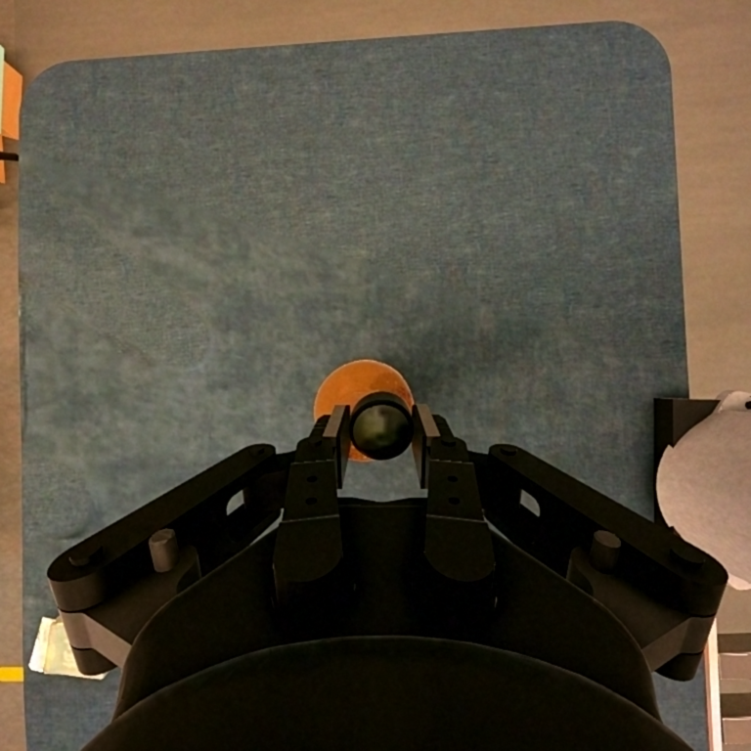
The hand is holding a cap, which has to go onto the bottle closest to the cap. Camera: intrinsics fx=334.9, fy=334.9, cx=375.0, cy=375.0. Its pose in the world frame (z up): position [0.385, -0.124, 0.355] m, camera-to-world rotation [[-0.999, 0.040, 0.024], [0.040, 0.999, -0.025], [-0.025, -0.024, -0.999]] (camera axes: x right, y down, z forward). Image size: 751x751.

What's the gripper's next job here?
Tilt the cap's rear end 16° toward the top of the picture, pivoting on its leading end. Move the cap 11.3 mm to the left. Then push it straight on.

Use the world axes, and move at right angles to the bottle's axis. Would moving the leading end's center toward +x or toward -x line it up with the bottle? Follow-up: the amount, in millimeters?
+x, 11.3 mm

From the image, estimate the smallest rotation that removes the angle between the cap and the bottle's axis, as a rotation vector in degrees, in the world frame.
[15, -1, 0]

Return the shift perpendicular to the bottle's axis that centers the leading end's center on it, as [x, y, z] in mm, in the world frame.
[11.3, -0.8, 0.0]

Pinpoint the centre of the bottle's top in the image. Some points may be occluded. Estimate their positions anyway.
(358, 417)

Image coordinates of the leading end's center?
(381, 419)

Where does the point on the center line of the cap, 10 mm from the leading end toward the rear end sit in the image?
(380, 427)

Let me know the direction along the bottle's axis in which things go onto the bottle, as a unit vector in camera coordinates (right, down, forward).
[0.02, 0.02, 1.00]

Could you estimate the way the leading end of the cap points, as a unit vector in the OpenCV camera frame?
[0.03, -0.24, 0.97]

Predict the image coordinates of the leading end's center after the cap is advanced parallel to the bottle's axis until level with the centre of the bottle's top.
(381, 418)

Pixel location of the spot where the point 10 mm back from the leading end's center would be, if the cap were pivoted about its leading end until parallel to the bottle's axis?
(381, 421)

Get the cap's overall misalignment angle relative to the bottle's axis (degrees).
16°
